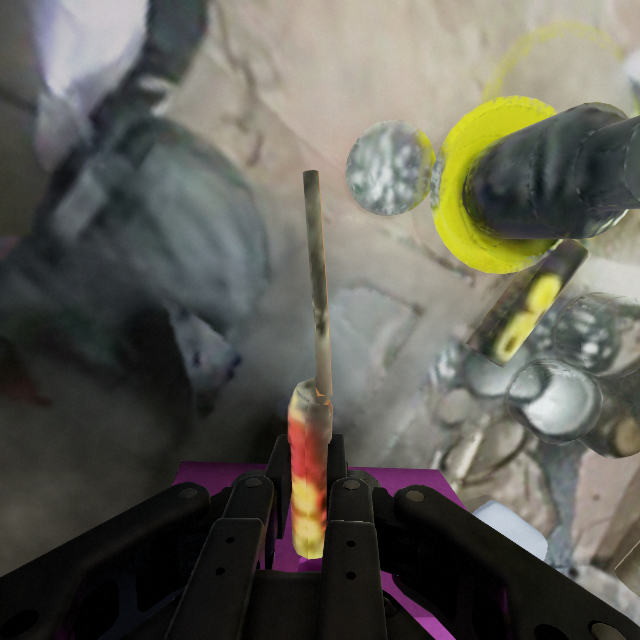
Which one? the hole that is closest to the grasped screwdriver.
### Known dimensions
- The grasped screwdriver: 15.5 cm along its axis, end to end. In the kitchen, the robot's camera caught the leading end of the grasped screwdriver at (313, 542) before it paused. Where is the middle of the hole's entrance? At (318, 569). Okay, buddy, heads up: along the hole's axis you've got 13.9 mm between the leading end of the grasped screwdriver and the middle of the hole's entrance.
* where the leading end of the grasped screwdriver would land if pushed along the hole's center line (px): (309, 568)

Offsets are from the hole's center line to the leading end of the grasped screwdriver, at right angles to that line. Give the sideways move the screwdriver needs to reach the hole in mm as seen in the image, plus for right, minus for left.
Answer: +4 mm

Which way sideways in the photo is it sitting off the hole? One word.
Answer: left

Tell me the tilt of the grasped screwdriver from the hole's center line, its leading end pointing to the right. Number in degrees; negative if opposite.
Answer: 8

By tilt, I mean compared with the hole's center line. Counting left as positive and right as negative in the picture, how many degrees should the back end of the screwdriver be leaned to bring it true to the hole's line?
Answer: -8°
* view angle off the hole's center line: 45 degrees
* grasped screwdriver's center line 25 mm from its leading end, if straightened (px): (319, 492)
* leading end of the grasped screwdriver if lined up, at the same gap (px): (322, 543)
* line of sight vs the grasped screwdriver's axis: 46 degrees

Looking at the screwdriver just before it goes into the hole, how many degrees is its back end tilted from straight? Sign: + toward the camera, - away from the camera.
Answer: +3°

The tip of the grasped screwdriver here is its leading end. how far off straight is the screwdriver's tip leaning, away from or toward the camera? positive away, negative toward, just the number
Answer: +3°
